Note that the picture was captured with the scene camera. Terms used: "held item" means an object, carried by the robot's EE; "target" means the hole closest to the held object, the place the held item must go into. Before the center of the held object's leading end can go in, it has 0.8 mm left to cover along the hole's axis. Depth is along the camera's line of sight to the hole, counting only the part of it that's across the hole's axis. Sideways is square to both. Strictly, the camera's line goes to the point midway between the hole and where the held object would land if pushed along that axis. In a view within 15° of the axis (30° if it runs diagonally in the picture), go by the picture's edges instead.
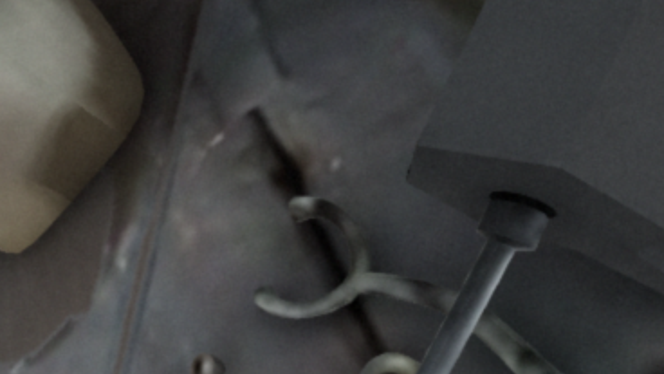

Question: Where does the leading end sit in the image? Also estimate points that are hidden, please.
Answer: [519, 208]
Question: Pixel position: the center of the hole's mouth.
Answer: [522, 205]
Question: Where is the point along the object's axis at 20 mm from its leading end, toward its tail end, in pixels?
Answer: [448, 344]
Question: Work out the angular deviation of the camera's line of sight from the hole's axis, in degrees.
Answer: 73°
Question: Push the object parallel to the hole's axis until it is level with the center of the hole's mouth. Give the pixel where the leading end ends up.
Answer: [521, 203]
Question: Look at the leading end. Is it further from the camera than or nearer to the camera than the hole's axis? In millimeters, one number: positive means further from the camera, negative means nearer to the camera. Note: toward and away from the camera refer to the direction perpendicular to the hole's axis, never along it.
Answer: -1
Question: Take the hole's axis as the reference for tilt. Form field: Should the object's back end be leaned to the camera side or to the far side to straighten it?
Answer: The back end should be leaned 4° to the camera side.
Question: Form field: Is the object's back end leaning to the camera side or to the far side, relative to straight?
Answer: The back end leans 4° to the far side.
